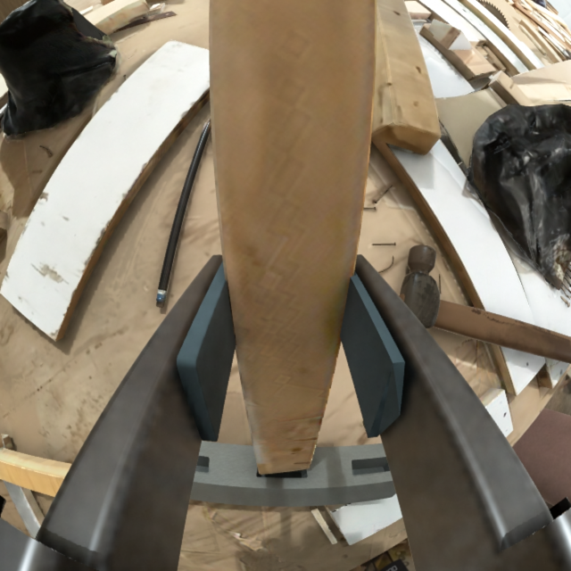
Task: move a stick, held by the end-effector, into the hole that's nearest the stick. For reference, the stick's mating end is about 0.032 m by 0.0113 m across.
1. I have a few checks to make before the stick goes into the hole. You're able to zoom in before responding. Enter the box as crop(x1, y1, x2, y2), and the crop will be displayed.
crop(170, 320, 360, 510)
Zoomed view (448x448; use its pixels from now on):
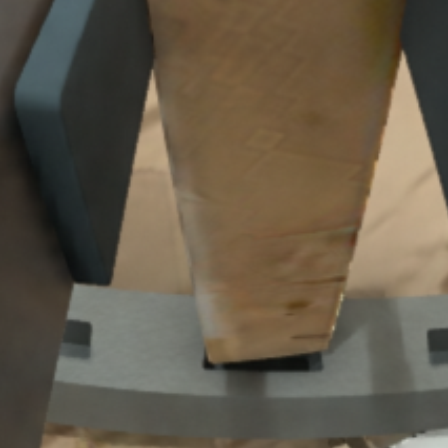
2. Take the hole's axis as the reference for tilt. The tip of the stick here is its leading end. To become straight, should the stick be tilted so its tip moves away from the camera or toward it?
It should be tilted so its tip moves toward the camera.
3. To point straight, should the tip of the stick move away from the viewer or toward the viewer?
toward
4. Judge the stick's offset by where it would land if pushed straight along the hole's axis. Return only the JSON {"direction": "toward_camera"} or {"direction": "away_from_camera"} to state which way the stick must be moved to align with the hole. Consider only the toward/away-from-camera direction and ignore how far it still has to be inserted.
{"direction": "toward_camera"}
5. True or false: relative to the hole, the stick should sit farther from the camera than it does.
False
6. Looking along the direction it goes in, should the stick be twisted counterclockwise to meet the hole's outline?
No.
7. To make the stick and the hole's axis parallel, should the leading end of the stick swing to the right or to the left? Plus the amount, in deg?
4 deg left
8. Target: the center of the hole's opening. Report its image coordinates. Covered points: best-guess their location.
(262, 352)
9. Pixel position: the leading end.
(266, 339)
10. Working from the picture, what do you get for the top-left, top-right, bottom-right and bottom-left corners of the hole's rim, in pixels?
(203, 331), (320, 333), (323, 371), (201, 369)
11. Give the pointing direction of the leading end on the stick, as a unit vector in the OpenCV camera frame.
[-0.01, 0.80, 0.59]
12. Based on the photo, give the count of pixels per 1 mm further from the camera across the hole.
3.1
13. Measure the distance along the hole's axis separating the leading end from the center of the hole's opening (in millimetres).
5.5
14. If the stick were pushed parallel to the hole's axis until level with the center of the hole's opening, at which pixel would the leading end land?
(264, 347)
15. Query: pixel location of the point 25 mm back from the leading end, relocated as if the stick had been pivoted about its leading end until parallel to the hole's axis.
(276, 298)
